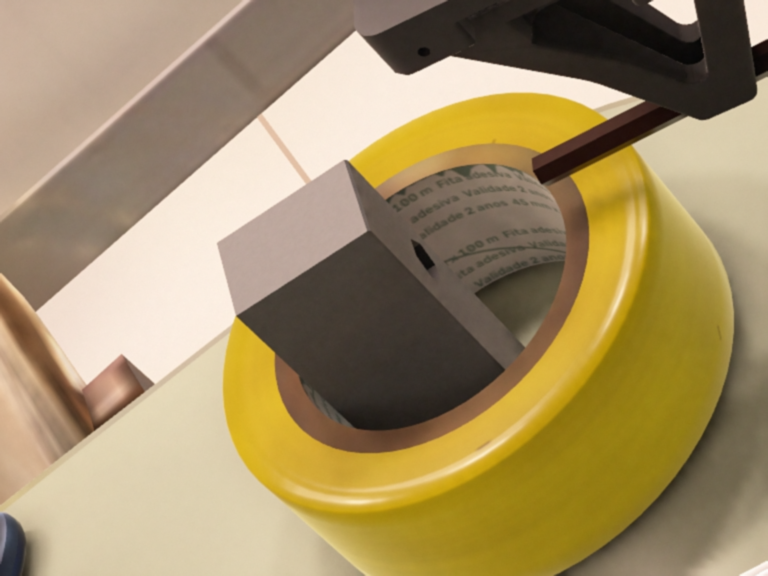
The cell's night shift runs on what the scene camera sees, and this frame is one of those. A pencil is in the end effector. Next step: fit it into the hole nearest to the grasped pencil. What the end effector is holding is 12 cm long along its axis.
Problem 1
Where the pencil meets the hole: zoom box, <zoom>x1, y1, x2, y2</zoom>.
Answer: <zoom>370, 40, 680, 350</zoom>
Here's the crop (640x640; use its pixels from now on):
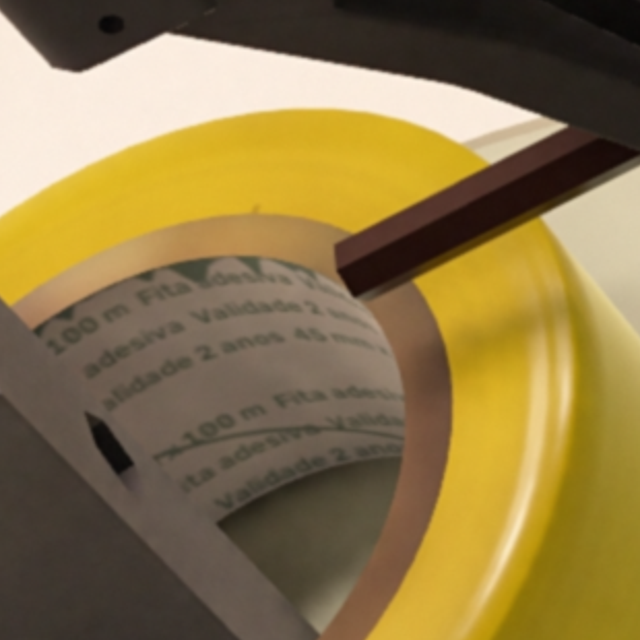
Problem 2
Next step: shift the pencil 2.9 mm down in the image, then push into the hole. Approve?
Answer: Not yet. Swing the pencil's rear end 5.5 degrees up in the image and 13.1 degrees away from the camera, pivoting on its leading end. Then make that move, and push it straight in.
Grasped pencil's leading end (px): (350, 273)
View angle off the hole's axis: 77.4 degrees
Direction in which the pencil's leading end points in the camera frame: [-0.80, 0.40, 0.45]
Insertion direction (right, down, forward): [-0.82, 0.52, 0.24]
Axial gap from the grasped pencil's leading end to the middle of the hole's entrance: 33.5 mm
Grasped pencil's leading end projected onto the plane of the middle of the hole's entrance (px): (102, 432)
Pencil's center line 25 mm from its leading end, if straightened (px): (540, 152)
